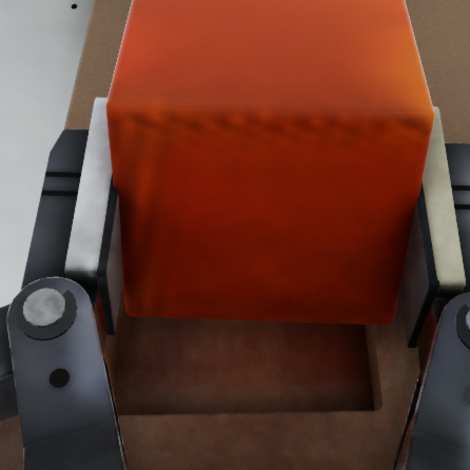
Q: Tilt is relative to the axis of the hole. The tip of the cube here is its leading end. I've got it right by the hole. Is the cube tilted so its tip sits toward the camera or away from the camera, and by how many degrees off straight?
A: Tip toward the camera, 5°

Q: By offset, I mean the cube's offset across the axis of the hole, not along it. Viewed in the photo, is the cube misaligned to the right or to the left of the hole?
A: Right

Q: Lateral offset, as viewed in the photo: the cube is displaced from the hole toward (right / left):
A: Right

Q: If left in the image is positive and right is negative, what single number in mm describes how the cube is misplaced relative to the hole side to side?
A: -5.6 mm

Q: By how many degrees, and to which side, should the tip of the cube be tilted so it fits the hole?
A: 5° to the right

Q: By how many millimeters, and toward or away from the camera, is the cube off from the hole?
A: 10.6 mm away from the camera.
